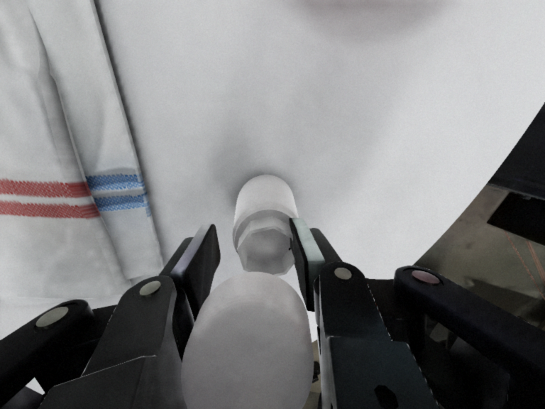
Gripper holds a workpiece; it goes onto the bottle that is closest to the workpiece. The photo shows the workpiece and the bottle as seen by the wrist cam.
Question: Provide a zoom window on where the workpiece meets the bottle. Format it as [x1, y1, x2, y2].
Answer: [140, 99, 450, 409]
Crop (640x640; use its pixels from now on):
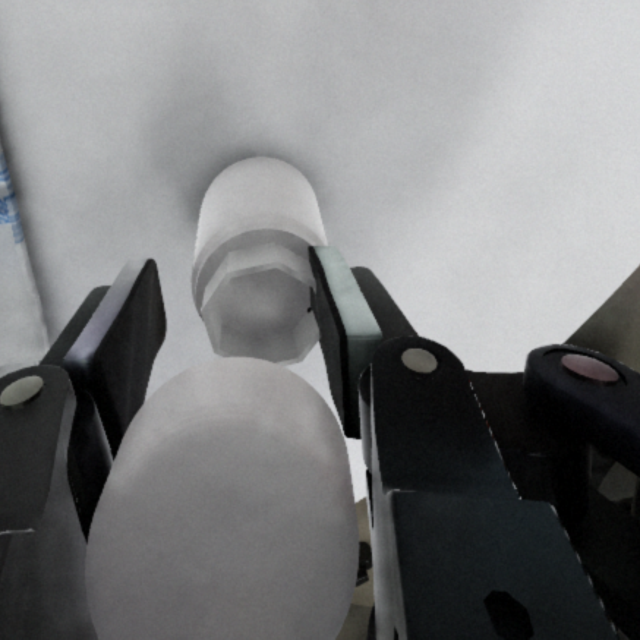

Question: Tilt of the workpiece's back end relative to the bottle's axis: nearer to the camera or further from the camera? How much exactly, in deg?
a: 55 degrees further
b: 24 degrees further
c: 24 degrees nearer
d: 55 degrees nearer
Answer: c

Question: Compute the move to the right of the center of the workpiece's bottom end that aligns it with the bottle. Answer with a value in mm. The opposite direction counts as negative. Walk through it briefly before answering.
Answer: Leading end at (232, 483), bottle at (265, 319)
Gap along the axis ≈ 34.3 mm
Pushed straight on, it lands at (237, 332)
Its miss has a component of 28.5 px to the left
Scale that way ≈ 4.61 px/mm
Offset = 28.5 / 4.61 = 6.2 mm
Final answer: 6.2

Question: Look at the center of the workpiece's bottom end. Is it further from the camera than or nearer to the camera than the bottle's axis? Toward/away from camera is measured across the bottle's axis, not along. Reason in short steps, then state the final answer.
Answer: Leading end at (232, 483), bottle at (265, 319)
Gap along the axis ≈ 34.3 mm
Pushed straight on, it lands at (237, 332)
Its miss has a component of 11.5 px further from the camera
Scale that way ≈ 3.91 px/mm
Offset = 11.5 / 3.91 = 2.9 mm
Final answer: Further

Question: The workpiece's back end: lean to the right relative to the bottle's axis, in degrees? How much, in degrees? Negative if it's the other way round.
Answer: -1
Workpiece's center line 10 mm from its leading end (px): (227, 535)
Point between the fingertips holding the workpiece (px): (235, 279)
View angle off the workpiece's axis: 29 degrees
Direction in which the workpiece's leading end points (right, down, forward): [-0.05, 0.08, 1.00]
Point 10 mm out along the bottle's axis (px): (268, 349)
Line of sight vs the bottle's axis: 34 degrees
